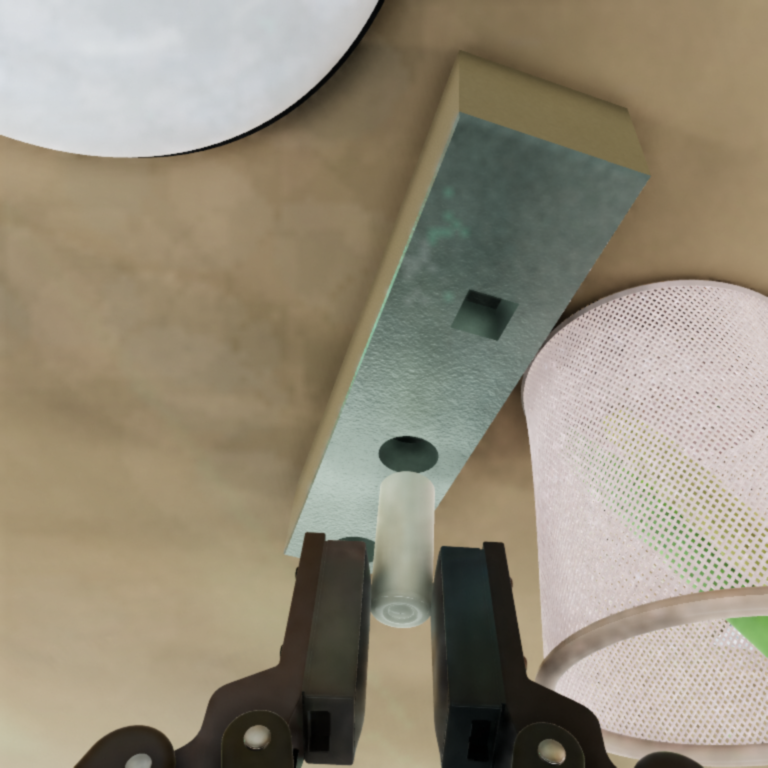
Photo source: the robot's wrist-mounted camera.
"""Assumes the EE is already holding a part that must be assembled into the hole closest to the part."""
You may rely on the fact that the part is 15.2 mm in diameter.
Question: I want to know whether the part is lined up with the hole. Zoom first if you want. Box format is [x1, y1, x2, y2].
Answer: [230, 350, 530, 650]
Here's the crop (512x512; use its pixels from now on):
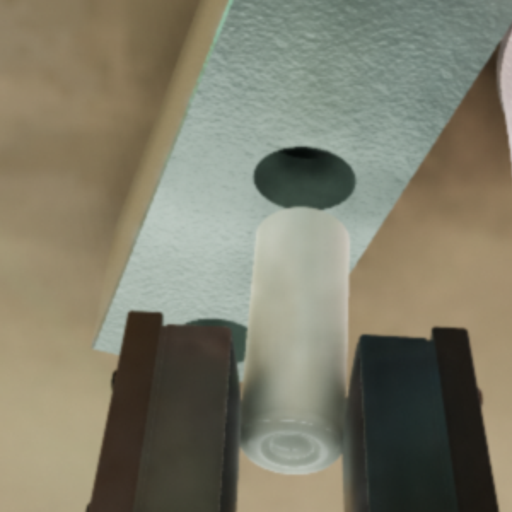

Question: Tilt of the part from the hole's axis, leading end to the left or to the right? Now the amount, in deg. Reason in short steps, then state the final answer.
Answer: Leading end at (302, 237)
30 mm back along its center line: (294, 394)
If it were straight, that would be at (292, 404)
The difference has a component of 1.2 px to the right
At about 6.86 px/mm, that's 1.2 / 6.86 = 0.2 mm
Its rear end leans asin(0.2 / 30) = 0° that way
Answer: 0°

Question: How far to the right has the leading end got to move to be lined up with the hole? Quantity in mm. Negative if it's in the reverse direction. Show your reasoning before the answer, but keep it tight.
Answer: Leading end at (302, 237), hole at (304, 179)
Gap along the axis ≈ 13.3 mm
Pushed straight in, it lands at (306, 173)
Its miss has a component of 1.9 px to the right
Scale that way ≈ 5.83 px/mm
Offset = 1.9 / 5.83 = 0.3 mm
Answer: -0.3

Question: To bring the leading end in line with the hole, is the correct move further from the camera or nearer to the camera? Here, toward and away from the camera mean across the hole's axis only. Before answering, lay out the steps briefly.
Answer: Leading end at (302, 237), hole at (304, 179)
Gap along the axis ≈ 13.3 mm
Pushed straight in, it lands at (306, 173)
Its miss has a component of 6.3 px nearer to the camera
Scale that way ≈ 3.65 px/mm
Offset = 6.3 / 3.65 = 1.7 mm
Answer: further

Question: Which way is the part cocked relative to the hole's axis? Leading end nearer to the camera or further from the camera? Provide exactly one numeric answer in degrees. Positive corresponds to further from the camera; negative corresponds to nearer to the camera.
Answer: 5

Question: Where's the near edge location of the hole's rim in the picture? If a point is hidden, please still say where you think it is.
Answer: (306, 146)

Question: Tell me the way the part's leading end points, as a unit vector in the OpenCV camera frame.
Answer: [0.07, -0.65, 0.75]
